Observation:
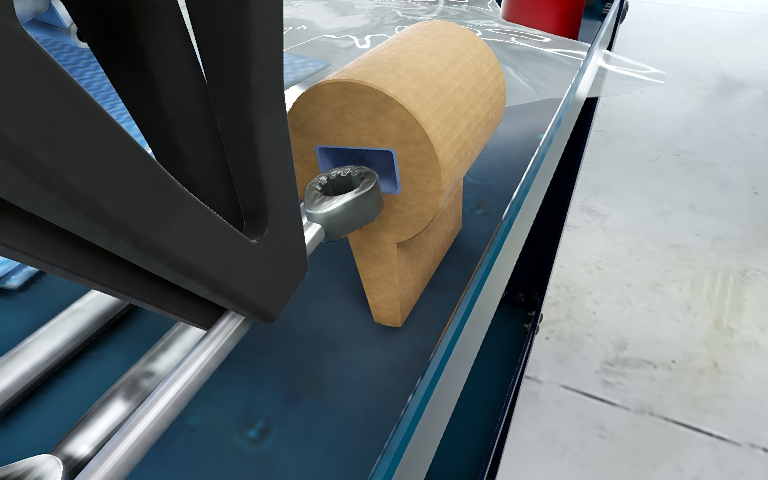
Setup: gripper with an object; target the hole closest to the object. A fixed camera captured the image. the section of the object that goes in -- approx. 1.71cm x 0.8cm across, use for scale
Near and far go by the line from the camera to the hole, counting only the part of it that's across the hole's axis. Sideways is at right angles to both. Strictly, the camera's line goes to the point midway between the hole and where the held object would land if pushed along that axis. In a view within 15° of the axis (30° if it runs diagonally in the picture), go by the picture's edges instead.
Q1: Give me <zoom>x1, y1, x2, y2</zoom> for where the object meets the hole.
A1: <zoom>150, 100, 470, 420</zoom>
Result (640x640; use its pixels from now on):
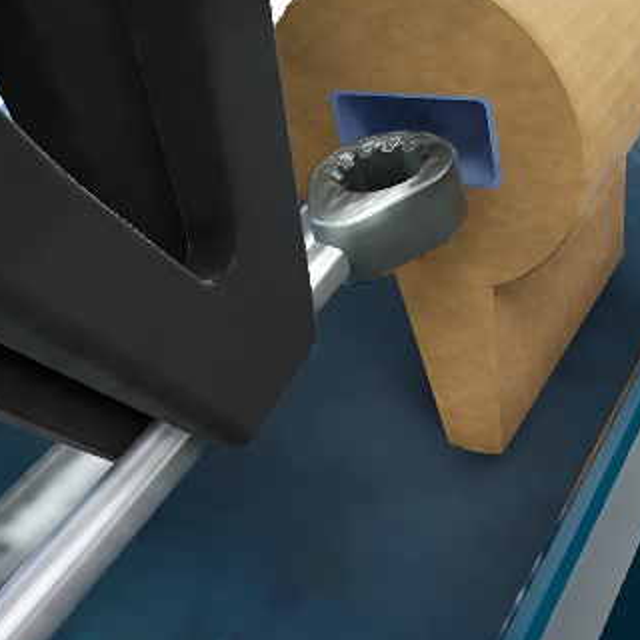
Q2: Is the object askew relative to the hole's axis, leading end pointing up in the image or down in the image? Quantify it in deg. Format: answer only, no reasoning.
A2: 3 deg up
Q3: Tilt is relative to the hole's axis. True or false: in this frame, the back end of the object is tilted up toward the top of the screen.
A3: False
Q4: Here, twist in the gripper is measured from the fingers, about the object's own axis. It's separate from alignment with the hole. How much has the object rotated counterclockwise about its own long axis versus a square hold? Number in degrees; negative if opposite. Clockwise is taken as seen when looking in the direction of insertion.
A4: -8
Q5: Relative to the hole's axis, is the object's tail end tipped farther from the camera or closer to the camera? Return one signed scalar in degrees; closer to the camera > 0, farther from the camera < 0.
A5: -2
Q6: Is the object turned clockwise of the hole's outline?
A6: No.
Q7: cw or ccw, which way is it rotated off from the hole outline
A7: ccw
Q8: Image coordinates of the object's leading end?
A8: (421, 157)
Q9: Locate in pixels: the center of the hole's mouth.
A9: (415, 139)
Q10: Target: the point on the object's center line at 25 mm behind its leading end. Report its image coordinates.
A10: (315, 283)
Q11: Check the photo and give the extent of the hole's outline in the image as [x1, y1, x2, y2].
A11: [335, 94, 497, 185]
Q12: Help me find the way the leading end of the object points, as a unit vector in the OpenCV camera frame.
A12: [0.40, -0.59, 0.70]
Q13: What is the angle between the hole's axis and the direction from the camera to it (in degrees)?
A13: 39
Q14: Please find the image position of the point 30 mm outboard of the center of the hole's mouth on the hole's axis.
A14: (274, 273)
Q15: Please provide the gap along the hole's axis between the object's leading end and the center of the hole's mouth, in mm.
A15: 1
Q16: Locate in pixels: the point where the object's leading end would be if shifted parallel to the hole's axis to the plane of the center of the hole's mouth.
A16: (426, 152)
